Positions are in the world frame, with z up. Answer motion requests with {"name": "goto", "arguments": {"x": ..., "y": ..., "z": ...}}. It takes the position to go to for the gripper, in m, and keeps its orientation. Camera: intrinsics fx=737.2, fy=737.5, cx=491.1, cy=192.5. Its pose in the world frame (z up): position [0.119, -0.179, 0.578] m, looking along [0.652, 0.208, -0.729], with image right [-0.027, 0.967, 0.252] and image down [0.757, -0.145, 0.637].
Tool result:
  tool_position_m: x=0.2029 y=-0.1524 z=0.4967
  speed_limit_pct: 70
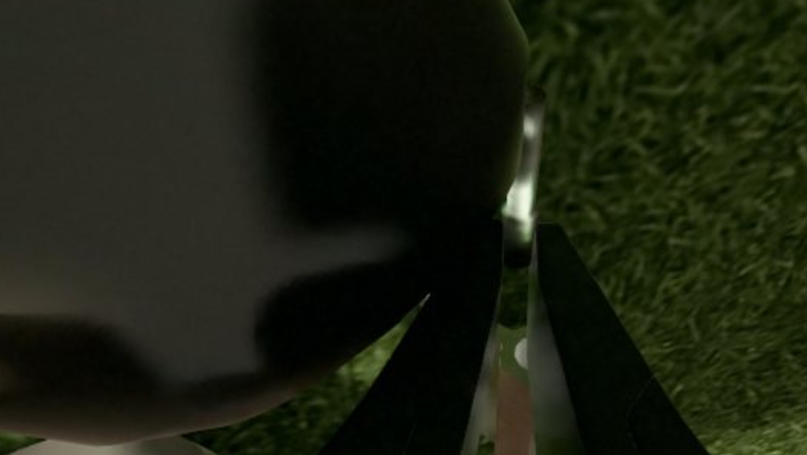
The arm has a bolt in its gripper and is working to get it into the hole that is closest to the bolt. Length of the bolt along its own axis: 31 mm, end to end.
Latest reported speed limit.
70%
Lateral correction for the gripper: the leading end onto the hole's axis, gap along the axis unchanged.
{"name": "goto", "arguments": {"x": 0.2029, "y": -0.1465, "z": 0.4956}}
